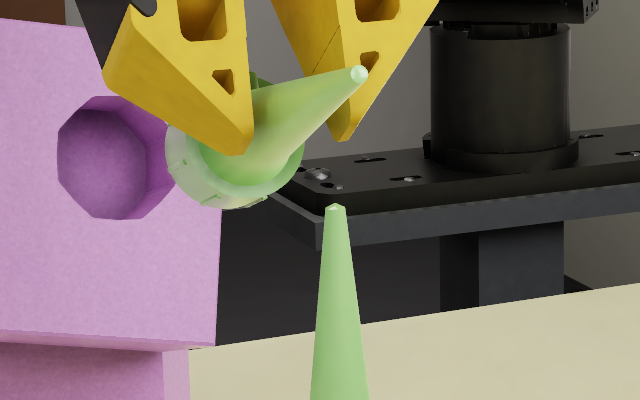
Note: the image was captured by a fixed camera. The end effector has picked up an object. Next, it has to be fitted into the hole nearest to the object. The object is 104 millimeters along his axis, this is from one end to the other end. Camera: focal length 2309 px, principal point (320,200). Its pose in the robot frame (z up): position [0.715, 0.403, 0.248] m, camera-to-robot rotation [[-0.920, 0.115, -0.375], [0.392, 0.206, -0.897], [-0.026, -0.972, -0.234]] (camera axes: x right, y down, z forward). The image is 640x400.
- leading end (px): (222,149)
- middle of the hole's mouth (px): (117,157)
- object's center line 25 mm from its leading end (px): (251,133)
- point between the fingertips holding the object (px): (298,138)
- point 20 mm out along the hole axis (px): (138,149)
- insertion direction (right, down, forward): [-0.37, 0.09, 0.93]
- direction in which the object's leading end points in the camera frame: [-0.31, 0.13, 0.94]
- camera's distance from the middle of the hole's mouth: 65.4 cm
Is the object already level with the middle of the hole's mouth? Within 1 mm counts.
no
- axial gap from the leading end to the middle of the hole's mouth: 89 mm
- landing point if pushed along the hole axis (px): (120,184)
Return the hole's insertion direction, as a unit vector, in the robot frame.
[0.00, -0.95, -0.30]
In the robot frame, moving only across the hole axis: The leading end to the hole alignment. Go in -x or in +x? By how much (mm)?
0 mm
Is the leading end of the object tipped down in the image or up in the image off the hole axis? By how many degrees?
3° down
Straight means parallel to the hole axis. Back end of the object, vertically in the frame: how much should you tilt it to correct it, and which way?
3°, down
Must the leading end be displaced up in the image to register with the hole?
yes
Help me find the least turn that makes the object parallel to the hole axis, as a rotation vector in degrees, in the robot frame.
[-3, -1, 3]
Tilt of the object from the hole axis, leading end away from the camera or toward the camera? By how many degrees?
3° away
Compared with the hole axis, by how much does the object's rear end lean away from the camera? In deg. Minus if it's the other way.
-3
